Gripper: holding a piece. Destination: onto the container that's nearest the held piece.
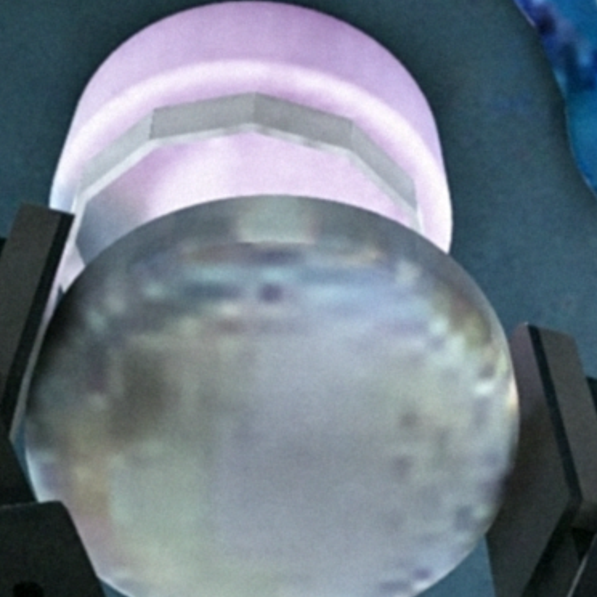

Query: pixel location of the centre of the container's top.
[245, 281]
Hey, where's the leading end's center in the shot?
[275, 402]
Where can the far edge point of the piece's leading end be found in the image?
[265, 580]
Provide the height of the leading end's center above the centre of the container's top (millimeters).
30
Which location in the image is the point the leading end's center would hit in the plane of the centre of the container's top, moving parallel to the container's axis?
[280, 252]
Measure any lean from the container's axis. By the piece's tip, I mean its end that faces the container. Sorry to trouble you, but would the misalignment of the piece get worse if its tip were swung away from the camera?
Yes
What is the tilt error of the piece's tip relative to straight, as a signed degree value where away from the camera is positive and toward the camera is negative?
+7°
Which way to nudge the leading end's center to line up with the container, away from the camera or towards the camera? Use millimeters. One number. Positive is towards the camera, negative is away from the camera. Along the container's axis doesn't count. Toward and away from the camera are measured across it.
-6
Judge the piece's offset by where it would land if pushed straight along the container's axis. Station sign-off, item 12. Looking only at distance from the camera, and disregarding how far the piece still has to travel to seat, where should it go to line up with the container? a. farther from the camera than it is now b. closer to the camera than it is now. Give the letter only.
a
